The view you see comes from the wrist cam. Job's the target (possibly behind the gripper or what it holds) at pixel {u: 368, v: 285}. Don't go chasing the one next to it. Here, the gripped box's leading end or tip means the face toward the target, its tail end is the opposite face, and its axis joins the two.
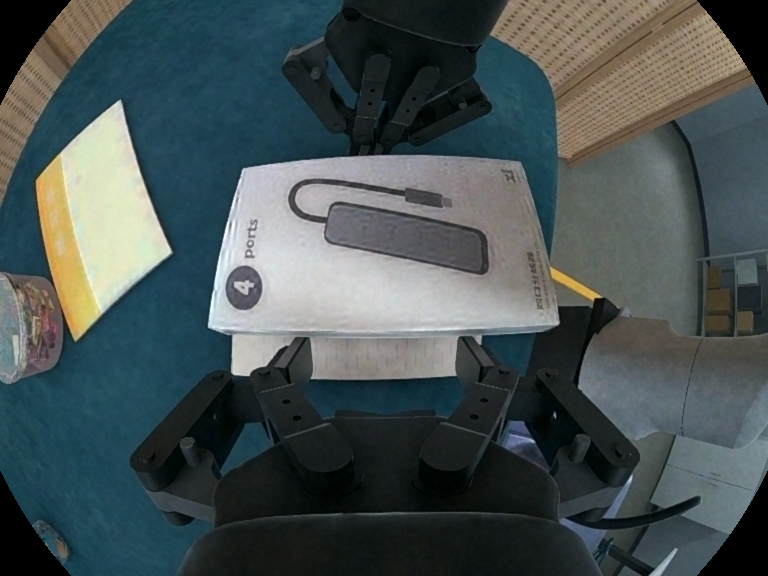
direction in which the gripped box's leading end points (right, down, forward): [0.02, 0.32, 0.95]
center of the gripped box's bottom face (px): (385, 246)
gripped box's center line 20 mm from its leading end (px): (385, 229)

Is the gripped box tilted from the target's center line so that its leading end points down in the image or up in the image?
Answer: down
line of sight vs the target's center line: 11.8°

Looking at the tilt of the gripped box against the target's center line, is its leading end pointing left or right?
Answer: right
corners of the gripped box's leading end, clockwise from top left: (254, 185), (517, 181), (548, 331), (226, 334)

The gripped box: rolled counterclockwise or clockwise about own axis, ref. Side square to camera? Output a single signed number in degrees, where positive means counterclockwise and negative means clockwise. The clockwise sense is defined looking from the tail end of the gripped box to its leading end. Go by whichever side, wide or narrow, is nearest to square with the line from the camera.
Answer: -1.3
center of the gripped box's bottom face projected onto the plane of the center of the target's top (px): (368, 259)

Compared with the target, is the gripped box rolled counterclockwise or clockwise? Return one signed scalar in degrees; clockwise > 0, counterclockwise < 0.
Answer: -0.7

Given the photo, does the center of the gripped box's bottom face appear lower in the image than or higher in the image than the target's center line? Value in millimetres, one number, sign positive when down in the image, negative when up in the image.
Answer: -20

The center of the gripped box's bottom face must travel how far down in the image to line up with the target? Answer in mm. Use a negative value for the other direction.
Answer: +20

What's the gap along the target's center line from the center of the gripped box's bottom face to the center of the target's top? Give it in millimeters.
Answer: Hard to tell when looking along the axis: about 43 to 67 mm. A side view would settle it.
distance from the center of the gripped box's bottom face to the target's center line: 20 mm
